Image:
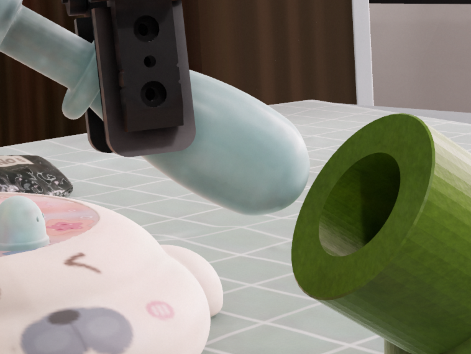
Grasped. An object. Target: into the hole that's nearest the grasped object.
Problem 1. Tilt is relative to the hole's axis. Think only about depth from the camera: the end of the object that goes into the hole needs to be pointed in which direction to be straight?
Away from the camera

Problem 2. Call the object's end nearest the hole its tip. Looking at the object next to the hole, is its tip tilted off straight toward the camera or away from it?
Its tip is tilted off toward the camera.

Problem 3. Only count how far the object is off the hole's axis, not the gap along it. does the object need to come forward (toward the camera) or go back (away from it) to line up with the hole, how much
back, 19.6 mm

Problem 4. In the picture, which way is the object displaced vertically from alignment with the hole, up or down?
Down

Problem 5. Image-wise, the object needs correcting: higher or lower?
Higher

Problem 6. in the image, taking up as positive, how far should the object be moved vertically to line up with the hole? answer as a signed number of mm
+4.6 mm
